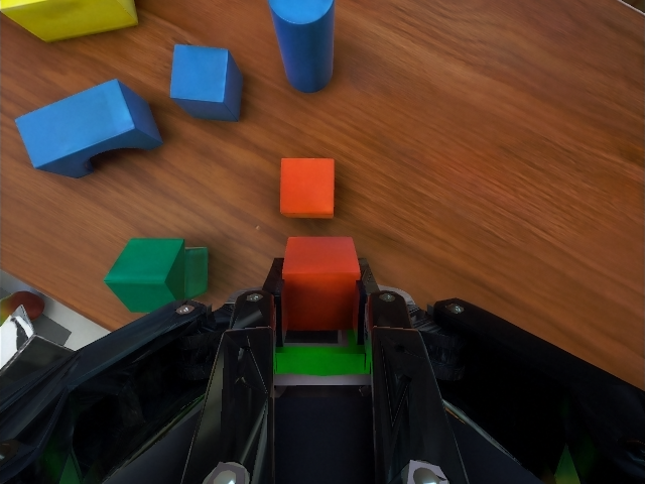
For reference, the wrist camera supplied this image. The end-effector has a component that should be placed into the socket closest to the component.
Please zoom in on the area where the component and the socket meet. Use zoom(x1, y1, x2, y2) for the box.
zoom(230, 200, 400, 370)
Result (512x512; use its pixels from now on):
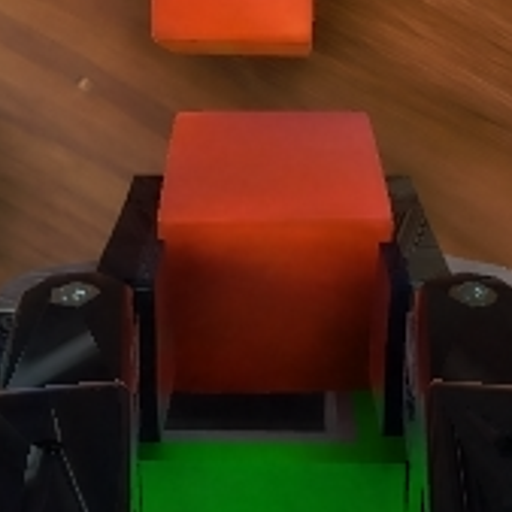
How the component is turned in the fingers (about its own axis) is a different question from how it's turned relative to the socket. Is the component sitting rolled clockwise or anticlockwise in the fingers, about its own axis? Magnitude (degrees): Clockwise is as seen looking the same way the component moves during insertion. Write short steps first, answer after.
Across its leading end, its midline runs from (175, 323) to (367, 321)
Square in the fingers, that would run from (175, 322) to (367, 322)
So it's rolled about 1° anticlockwise
So: anticlockwise, 1°
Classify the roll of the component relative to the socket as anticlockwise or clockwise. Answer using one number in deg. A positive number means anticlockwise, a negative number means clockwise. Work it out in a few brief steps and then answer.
Across its leading end, its midline runs from (175, 323) to (367, 321)
Matched to the socket, that would run from (175, 321) to (367, 323)
So it's rolled about 2° anticlockwise
So: 2
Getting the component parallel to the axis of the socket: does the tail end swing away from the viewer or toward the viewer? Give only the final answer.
away
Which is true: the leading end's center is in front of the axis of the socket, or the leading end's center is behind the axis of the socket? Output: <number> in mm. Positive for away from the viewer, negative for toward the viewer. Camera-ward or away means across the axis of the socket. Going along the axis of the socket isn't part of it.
6.9
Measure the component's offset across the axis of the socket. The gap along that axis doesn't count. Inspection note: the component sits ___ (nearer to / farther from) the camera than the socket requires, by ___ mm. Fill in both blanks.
Farther from, 6.9 mm
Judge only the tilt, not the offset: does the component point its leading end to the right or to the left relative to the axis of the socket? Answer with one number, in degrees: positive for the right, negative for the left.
1
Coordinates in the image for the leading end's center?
(271, 322)
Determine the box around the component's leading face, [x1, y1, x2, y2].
[166, 262, 379, 395]
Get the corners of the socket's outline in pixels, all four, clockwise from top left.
(141, 322), (327, 325), (338, 432), (103, 429)
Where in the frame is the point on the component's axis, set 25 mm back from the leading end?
(272, 179)
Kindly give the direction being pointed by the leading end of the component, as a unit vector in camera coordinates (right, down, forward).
[-0.01, 0.89, 0.46]
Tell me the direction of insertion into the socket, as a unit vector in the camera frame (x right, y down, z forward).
[-0.01, 0.97, 0.22]
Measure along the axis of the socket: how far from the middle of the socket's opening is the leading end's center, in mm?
4.4 mm
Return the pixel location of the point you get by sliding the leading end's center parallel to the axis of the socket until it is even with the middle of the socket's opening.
(271, 349)
